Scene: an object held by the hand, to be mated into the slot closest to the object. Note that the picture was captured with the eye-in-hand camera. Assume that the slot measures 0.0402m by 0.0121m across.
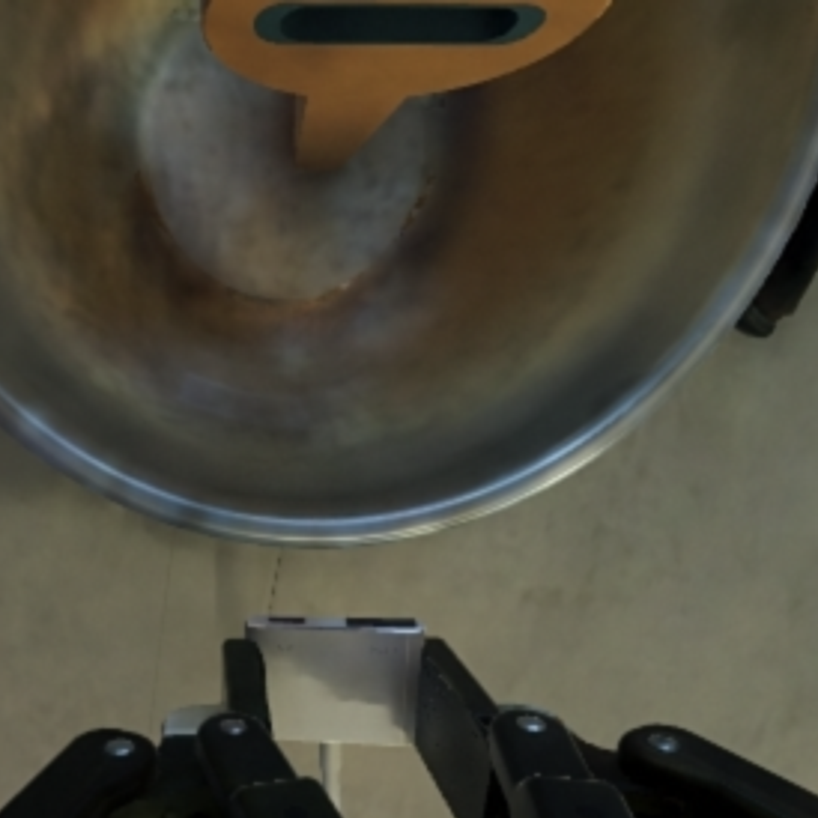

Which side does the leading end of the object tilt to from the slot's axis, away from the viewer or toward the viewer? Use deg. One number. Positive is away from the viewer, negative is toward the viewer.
0
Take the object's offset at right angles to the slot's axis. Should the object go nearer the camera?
Yes
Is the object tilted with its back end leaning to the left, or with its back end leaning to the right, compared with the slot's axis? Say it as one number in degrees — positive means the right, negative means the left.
0
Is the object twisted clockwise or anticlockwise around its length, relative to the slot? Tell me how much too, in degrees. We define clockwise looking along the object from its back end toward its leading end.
9° anticlockwise
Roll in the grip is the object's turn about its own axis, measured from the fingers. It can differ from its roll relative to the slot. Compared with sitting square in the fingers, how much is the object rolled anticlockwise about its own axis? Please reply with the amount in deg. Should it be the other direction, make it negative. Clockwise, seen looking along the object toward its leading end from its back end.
+9
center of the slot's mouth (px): x=397, y=24
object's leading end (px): x=334, y=619
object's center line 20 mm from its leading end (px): x=331, y=707
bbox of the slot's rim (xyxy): [280, 6, 518, 41]
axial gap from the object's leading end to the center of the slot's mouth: 107 mm
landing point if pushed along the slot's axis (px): x=358, y=41
